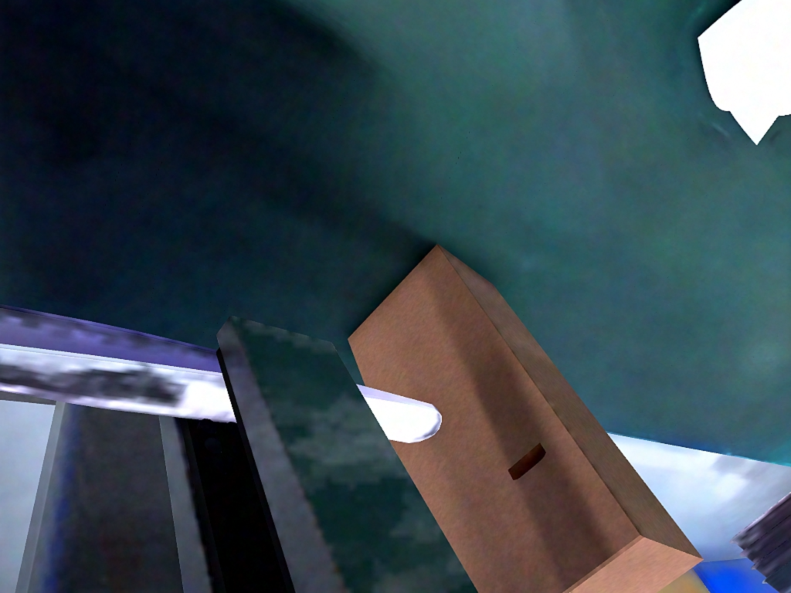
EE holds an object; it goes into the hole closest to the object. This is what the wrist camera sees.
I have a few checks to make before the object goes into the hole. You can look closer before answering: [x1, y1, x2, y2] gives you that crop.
[390, 300, 630, 540]
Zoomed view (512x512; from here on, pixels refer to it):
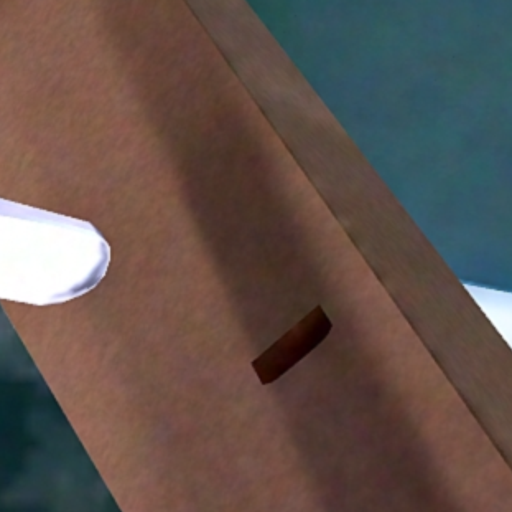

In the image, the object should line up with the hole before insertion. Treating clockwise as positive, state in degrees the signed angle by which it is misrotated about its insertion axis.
-2°

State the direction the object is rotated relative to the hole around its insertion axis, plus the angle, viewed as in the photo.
counterclockwise, 2°

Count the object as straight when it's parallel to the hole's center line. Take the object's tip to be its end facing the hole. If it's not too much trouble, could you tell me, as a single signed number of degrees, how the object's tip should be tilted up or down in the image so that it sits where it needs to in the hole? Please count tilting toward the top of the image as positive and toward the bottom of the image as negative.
-8°

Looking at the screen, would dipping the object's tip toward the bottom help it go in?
Yes

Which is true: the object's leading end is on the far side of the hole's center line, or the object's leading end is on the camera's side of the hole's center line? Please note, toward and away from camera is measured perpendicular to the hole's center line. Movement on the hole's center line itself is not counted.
far side

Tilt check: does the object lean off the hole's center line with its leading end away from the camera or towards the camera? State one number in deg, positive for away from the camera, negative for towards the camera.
1

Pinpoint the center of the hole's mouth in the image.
[292, 347]

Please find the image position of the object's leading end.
[94, 271]

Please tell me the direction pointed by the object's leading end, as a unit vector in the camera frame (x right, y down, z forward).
[0.72, 0.27, 0.64]

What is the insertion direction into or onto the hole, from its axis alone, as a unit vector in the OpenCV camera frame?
[0.68, 0.41, 0.60]

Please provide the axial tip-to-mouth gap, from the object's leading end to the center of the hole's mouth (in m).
0.030 m

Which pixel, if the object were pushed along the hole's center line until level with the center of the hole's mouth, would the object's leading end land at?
[251, 338]

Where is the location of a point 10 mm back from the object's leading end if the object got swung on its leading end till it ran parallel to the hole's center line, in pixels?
[32, 244]
